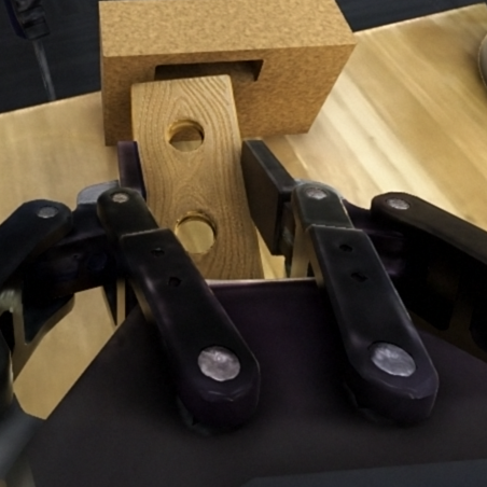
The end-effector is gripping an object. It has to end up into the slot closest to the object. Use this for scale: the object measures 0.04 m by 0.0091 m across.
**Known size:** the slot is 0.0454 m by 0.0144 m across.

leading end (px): [179, 83]
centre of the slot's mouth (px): [207, 73]
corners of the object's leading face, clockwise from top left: [130, 81], [229, 72], [228, 85], [133, 93]
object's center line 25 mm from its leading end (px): [185, 137]
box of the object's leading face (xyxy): [130, 72, 229, 93]
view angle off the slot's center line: 51°
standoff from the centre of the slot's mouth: 5.0 mm
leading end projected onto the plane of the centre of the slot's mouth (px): [178, 74]

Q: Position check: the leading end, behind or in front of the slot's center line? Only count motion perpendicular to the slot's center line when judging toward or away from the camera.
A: in front

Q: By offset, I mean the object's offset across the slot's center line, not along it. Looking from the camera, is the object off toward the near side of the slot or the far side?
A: Near side

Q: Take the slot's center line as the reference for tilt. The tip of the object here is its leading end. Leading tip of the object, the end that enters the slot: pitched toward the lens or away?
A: Toward the lens

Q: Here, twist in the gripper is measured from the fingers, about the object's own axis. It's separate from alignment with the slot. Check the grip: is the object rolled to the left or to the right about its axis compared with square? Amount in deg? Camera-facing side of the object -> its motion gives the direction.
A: 9° left

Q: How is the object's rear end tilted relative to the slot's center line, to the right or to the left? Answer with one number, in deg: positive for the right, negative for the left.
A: -5

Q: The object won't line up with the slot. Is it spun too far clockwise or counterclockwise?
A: It's spun 9° too far counterclockwise.
